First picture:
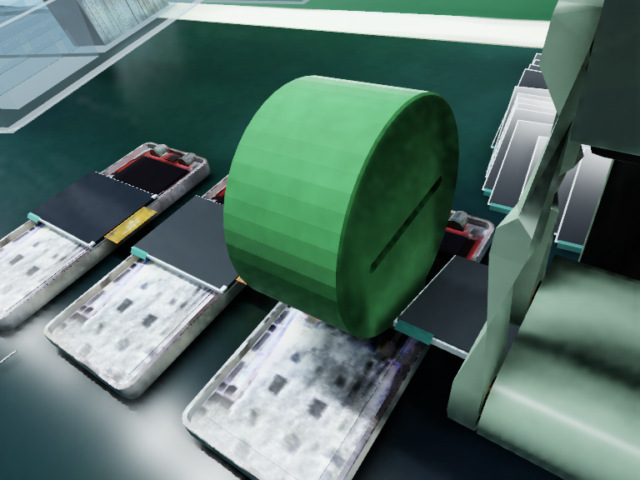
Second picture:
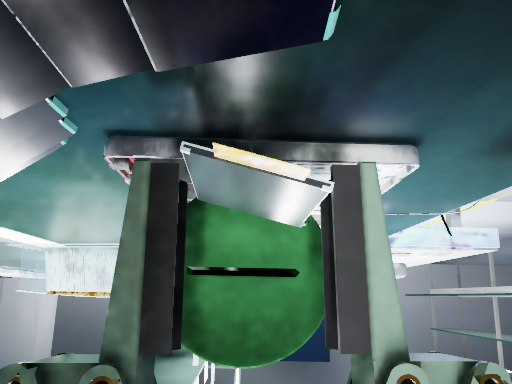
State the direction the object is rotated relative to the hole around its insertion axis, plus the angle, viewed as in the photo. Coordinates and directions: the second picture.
clockwise, 14°
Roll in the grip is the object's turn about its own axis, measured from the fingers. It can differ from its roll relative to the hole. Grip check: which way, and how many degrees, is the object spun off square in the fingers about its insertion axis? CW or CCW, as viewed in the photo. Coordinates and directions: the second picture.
CW 15°
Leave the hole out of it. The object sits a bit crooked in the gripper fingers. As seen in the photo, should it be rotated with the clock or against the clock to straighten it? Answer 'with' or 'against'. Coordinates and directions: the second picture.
against
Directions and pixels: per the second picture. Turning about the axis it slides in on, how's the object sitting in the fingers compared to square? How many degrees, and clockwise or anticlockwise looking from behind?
15 degrees clockwise
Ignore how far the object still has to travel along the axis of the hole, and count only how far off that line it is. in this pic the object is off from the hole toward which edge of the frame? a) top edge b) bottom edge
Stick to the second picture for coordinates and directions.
a
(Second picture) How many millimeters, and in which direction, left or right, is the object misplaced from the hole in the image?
3 mm, right
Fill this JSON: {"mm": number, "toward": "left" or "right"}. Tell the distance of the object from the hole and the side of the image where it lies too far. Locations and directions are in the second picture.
{"mm": 3, "toward": "right"}
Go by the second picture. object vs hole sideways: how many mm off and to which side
3 mm, right
